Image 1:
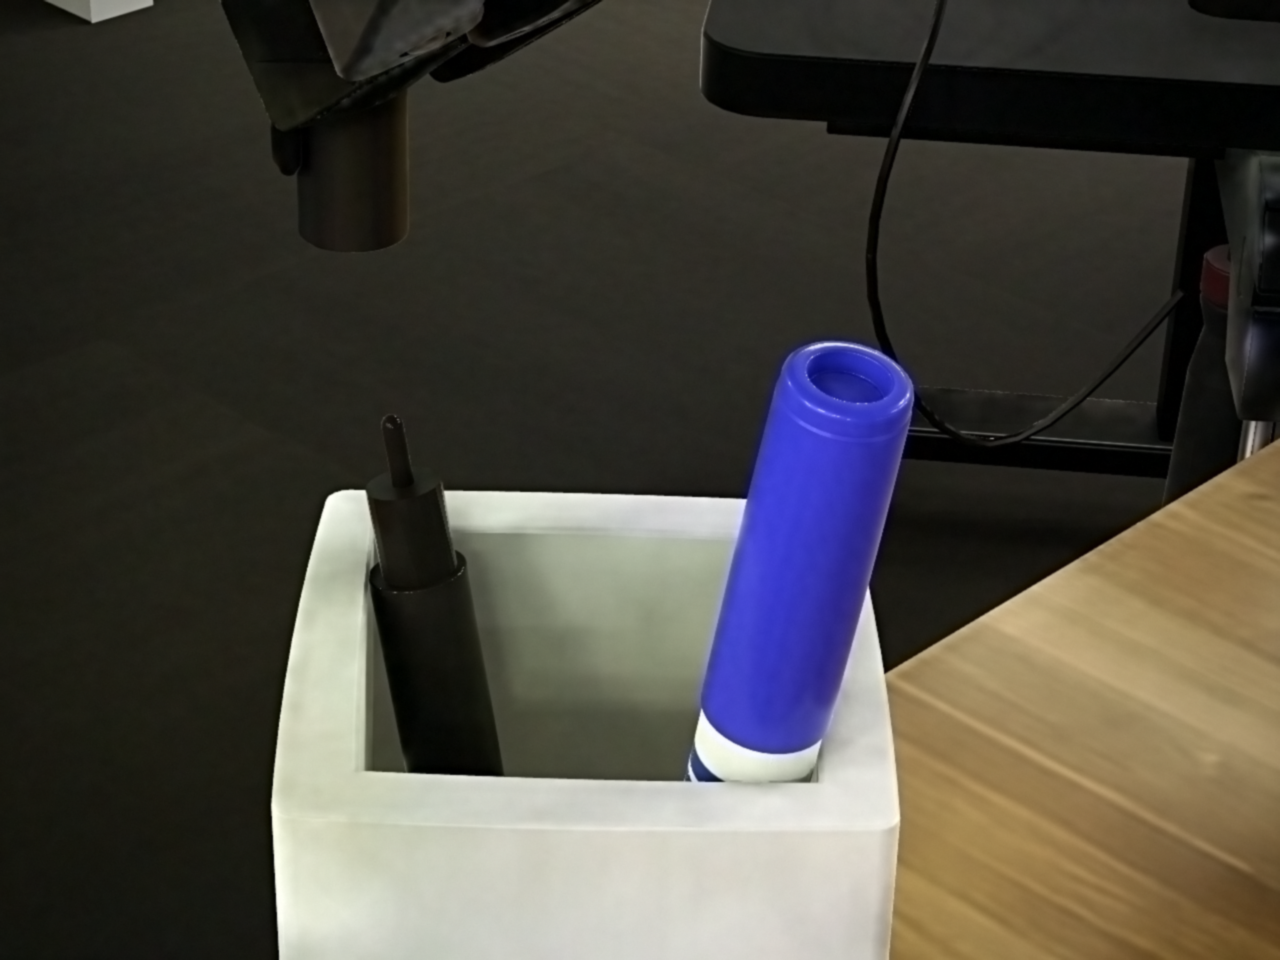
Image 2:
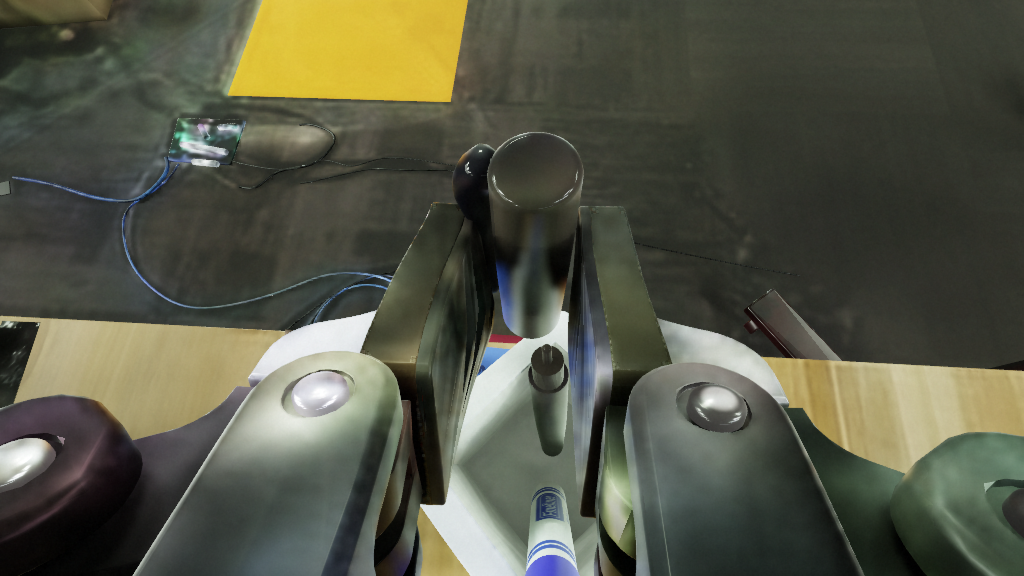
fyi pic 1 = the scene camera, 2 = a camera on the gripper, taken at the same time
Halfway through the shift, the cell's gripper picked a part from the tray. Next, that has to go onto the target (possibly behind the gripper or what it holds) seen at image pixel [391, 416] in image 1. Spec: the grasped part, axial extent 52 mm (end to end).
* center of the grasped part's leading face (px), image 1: (353, 231)
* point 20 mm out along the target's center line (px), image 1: (389, 262)
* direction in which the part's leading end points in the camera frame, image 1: [-0.03, 0.88, 0.48]
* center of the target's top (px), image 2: (546, 347)
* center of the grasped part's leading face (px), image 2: (531, 311)
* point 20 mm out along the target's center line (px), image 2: (548, 325)
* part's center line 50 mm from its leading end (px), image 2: (533, 175)
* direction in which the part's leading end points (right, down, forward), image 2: [0.03, 0.37, 0.93]
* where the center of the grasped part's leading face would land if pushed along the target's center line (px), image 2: (532, 340)
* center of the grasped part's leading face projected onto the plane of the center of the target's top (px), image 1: (358, 422)
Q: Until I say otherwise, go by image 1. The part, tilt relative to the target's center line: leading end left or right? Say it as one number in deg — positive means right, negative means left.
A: 0
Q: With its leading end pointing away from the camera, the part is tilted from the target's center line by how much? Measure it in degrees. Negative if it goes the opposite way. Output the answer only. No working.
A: -1
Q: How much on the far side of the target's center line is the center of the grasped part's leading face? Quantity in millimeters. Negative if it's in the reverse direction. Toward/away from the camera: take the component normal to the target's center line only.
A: -1.3
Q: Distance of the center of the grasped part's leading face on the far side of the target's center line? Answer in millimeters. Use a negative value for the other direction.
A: -1.3
